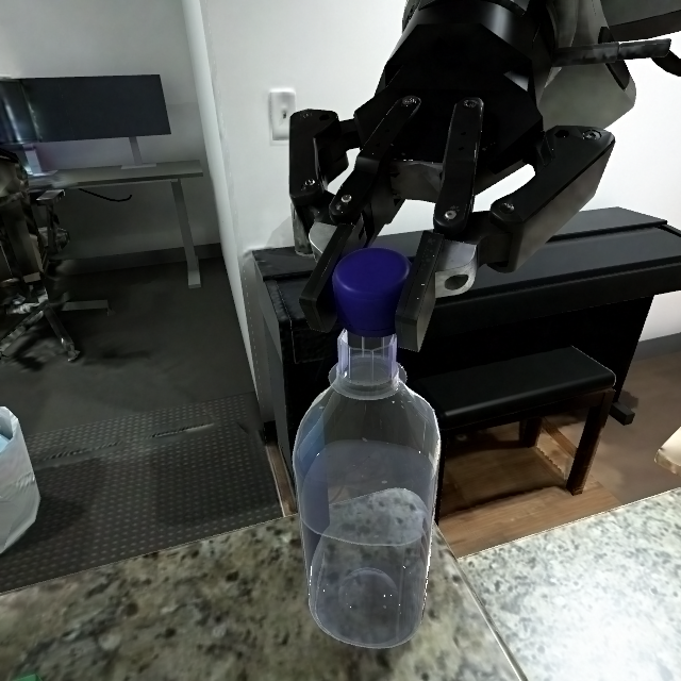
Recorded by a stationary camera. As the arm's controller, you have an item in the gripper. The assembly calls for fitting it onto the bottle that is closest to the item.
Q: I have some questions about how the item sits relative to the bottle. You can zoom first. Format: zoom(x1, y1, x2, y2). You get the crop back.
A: zoom(260, 200, 430, 370)
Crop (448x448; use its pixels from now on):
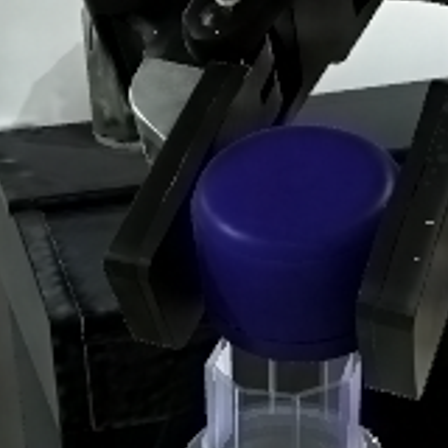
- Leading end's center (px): (304, 291)
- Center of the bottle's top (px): (283, 358)
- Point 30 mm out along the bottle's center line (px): (283, 171)
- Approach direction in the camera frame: [0.03, 0.87, 0.50]
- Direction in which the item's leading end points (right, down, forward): [0.10, 0.68, 0.72]
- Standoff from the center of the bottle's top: 12.7 mm
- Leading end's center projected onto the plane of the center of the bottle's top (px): (303, 367)
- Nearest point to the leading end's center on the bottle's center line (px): (283, 283)

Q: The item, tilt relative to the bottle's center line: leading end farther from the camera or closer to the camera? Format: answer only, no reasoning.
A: Farther

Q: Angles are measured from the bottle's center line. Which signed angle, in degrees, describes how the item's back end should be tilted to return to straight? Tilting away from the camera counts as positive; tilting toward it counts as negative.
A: +17°

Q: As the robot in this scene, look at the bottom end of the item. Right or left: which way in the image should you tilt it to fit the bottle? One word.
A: left

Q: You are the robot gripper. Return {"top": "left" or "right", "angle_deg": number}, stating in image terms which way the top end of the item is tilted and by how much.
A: {"top": "left", "angle_deg": 3}

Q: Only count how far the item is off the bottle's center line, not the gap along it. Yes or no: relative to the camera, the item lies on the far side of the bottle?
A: No
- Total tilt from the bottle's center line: 17°
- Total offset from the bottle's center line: 4.0 mm
